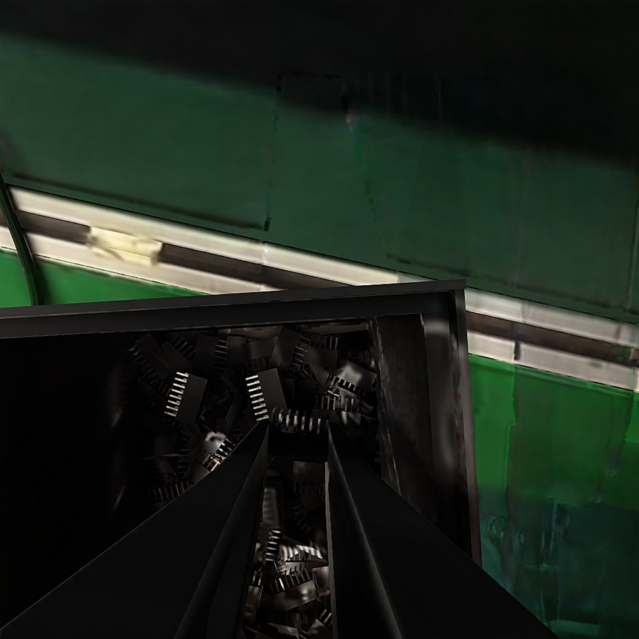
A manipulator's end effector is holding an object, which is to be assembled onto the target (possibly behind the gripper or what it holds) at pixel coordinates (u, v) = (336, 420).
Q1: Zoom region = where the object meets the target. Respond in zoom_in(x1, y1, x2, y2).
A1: zoom_in(220, 320, 430, 530)
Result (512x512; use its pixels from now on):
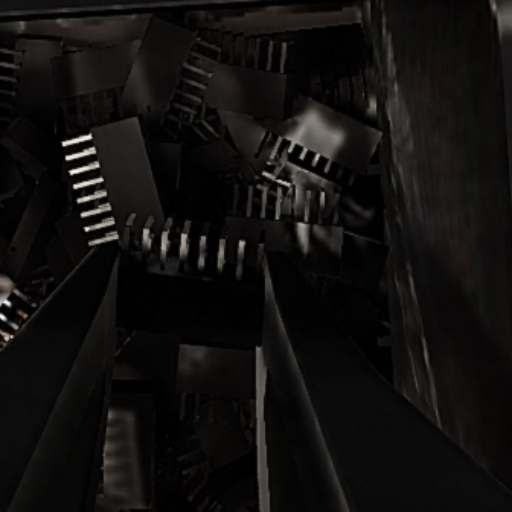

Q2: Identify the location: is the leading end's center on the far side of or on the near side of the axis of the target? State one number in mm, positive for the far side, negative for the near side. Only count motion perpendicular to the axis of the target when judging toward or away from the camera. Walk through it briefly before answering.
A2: Leading end at (194, 269), target at (282, 246)
Gap along the axis ≈ 29.8 mm
Pushed straight on, it lands at (208, 212)
Its miss has a component of 27.4 px to the near side
Scale that way ≈ 5.75 px/mm
Offset = 27.4 / 5.75 = 4.8 mm
=> -4.8

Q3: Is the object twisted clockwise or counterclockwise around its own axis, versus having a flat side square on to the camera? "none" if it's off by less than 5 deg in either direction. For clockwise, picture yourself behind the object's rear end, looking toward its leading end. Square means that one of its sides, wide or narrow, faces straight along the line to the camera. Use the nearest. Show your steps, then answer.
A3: Across its leading end, its midline runs from (120, 259) to (268, 279)
Square to the camera, that would run from (122, 246) to (266, 291)
So it's rolled about 11° counterclockwise
=> Counterclockwise

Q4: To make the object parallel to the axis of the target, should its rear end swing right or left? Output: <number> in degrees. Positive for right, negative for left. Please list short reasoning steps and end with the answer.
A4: Leading end at (194, 269)
10 mm back along its center line: (182, 309)
If it were straight, that would be at (187, 295)
The difference has a component of 4.5 px left
At about 8.01 px/mm, that's 4.5 / 8.01 = 0.6 mm
Its rear end leans asin(0.6 / 10) = 3° that way, so its leading end points right
=> 3

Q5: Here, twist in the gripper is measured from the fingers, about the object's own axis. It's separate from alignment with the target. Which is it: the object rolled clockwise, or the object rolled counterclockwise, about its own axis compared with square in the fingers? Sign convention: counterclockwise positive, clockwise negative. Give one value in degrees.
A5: -1

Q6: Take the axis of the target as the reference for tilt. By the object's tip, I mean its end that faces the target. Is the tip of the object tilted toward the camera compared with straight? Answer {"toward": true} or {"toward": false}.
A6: {"toward": true}

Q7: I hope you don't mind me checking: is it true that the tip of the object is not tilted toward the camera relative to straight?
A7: No

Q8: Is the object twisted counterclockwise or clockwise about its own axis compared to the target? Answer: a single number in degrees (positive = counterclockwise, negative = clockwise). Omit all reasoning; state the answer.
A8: -1

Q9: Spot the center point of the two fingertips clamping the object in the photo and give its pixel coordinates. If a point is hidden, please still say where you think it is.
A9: (190, 282)

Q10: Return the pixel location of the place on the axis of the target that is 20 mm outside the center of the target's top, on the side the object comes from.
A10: (286, 286)

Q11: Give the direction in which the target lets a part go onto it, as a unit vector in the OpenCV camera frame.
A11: [0.02, 0.01, 1.00]

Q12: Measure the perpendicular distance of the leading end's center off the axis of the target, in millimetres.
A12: 14.1
